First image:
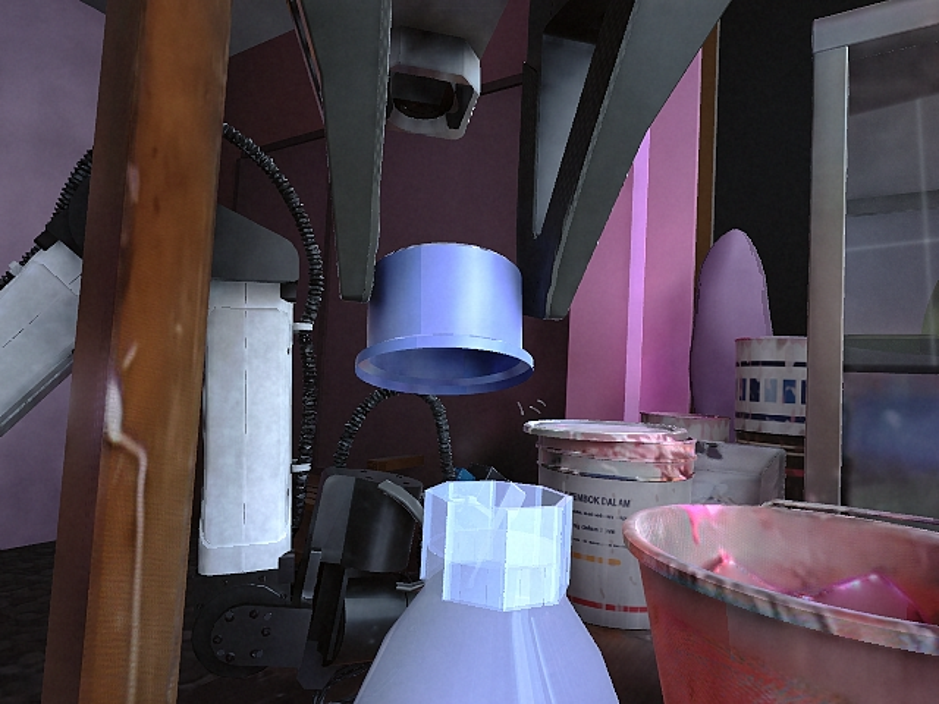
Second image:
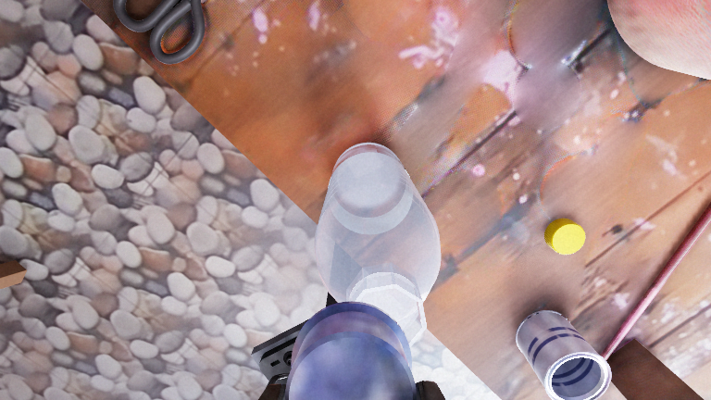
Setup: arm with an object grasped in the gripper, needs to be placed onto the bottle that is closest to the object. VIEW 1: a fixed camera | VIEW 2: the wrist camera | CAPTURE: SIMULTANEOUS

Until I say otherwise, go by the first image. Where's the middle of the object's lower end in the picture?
(444,374)
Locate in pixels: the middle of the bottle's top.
(499,493)
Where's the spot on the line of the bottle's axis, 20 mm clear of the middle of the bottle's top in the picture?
(505,386)
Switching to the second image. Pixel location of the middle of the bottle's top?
(386,320)
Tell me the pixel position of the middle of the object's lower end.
(351,360)
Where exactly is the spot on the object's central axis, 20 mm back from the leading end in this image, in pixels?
(350,399)
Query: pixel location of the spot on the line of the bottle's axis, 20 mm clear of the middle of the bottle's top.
(391,361)
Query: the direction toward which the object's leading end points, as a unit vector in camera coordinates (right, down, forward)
[0.00, -0.02, 1.00]
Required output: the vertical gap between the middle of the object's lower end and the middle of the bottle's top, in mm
22 mm
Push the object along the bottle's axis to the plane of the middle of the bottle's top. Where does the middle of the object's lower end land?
(352,316)
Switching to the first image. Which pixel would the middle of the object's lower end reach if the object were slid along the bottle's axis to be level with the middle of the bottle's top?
(438,491)
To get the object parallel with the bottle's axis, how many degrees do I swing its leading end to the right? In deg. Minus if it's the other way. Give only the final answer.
-3
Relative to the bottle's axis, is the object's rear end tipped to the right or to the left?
left
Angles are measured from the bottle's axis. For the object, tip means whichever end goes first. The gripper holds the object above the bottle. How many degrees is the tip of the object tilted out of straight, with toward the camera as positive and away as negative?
+15°
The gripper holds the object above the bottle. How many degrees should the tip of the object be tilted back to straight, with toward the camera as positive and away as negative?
-15°
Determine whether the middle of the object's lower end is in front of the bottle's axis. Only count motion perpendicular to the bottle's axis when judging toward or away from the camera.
yes
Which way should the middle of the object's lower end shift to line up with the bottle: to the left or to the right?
right
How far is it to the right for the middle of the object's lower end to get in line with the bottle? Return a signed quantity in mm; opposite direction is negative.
+11
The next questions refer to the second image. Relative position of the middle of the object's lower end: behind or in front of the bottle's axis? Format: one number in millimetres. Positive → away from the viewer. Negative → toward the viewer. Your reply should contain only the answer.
-2
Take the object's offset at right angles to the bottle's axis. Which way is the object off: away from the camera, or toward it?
toward
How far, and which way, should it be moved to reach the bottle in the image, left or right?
11 mm right
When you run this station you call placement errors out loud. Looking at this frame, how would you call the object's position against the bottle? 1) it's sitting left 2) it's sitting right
1
